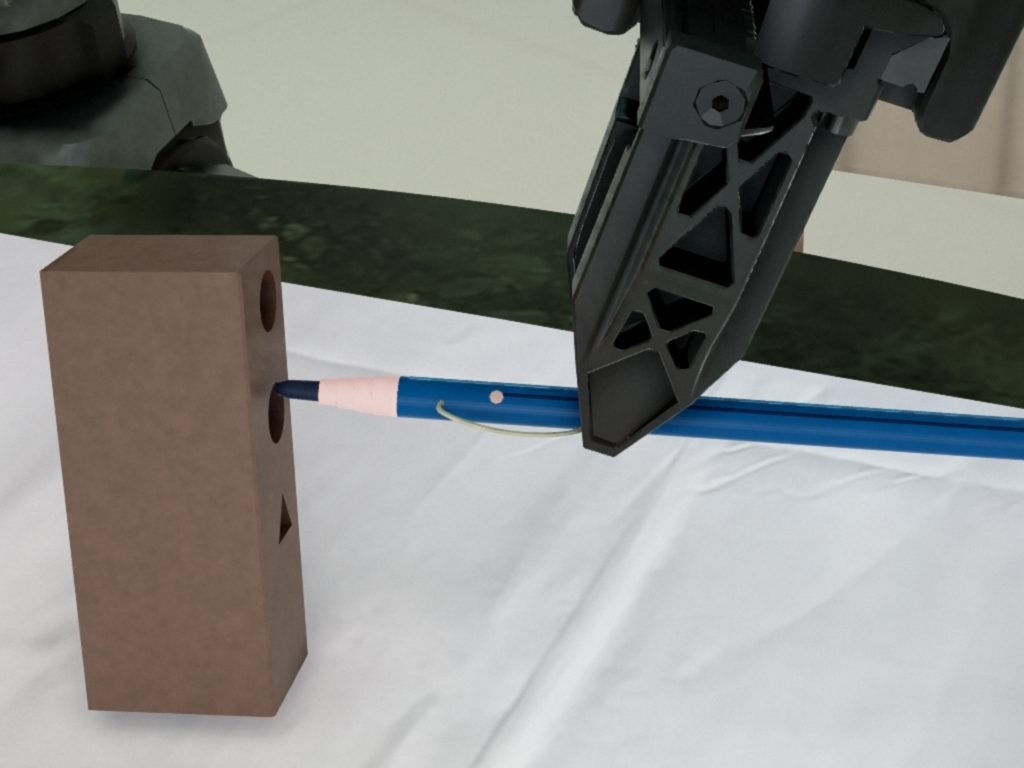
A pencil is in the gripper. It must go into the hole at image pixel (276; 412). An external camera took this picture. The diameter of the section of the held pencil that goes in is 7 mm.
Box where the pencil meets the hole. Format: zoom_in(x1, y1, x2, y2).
zoom_in(180, 260, 460, 540)
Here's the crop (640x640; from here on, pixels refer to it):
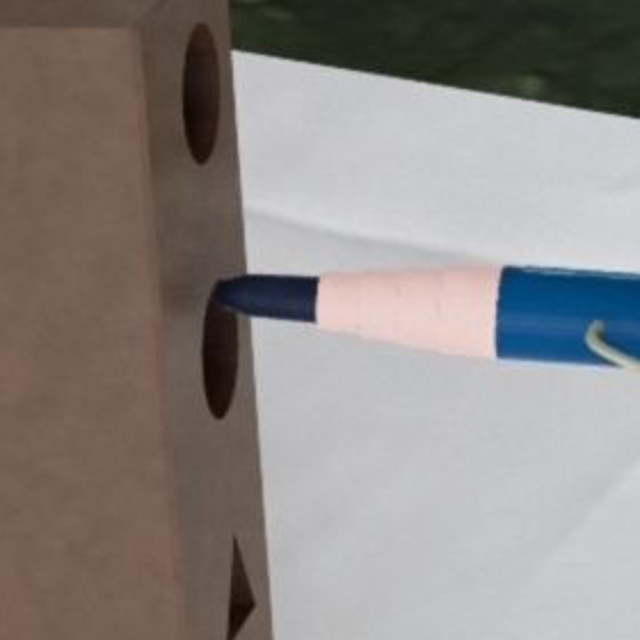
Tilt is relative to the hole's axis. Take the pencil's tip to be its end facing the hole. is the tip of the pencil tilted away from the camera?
no
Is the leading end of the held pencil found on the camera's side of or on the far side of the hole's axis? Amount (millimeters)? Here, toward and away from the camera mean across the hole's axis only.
6.3 mm to the camera's side
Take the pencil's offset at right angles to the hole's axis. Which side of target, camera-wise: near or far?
Near.
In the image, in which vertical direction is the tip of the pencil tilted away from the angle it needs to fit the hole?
Up
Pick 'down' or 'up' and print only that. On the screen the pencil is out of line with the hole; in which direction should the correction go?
down
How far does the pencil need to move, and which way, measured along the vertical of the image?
4.2 mm toward the bottom
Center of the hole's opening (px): (220, 349)
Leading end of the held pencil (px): (213, 292)
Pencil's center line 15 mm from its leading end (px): (414, 306)
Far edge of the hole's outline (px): (238, 349)
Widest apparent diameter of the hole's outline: 141 px
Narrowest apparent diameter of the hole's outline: 37 px
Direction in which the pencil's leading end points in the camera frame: [-1.00, -0.07, 0.05]
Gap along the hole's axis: 1.1 mm
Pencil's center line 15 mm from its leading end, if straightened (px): (412, 295)
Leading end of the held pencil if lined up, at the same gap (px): (234, 349)
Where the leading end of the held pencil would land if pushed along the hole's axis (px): (199, 292)
